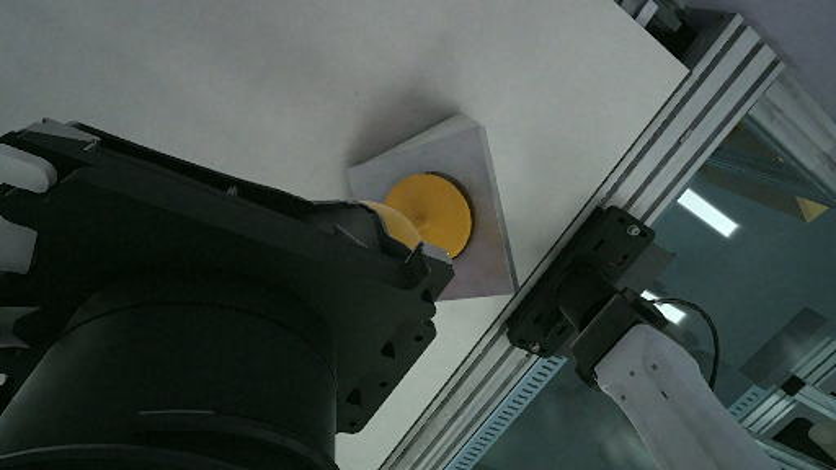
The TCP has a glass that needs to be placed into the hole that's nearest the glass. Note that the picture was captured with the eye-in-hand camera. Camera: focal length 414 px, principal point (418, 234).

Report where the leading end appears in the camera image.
(425, 220)
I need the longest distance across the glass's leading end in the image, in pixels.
93
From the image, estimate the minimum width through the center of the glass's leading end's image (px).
84
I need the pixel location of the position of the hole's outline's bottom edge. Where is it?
(442, 263)
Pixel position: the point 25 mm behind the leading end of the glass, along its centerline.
(415, 227)
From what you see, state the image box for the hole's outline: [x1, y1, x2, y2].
[392, 170, 475, 263]
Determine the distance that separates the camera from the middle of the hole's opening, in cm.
35.0 cm
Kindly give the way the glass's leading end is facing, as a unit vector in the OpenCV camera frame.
[0.35, -0.27, 0.90]
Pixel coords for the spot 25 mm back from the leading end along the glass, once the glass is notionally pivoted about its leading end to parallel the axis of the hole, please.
(410, 223)
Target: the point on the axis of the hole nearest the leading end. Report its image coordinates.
(425, 219)
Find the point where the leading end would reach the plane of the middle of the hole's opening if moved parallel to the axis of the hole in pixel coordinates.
(432, 218)
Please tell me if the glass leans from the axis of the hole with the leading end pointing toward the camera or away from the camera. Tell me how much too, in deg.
7° away
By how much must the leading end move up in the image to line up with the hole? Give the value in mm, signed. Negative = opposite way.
0.4
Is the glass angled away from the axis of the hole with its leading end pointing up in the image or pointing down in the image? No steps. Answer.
up
